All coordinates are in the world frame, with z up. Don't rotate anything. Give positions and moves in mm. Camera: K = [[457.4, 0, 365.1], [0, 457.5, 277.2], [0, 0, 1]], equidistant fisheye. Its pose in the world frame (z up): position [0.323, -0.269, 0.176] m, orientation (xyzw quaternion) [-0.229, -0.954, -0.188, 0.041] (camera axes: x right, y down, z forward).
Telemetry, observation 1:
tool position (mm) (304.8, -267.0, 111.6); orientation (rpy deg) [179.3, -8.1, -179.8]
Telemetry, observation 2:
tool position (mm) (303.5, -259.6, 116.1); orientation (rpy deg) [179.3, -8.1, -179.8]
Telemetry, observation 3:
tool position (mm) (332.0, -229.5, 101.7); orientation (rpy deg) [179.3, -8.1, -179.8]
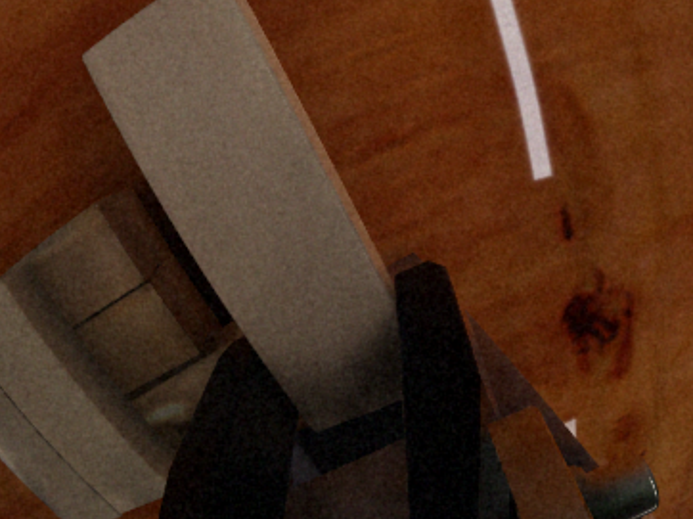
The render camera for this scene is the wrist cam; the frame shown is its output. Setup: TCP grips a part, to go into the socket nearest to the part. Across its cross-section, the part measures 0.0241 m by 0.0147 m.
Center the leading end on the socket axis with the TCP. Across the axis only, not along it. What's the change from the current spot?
(8.3, 0.0, 2.8)
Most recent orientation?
[179.3, -8.1, -179.8]
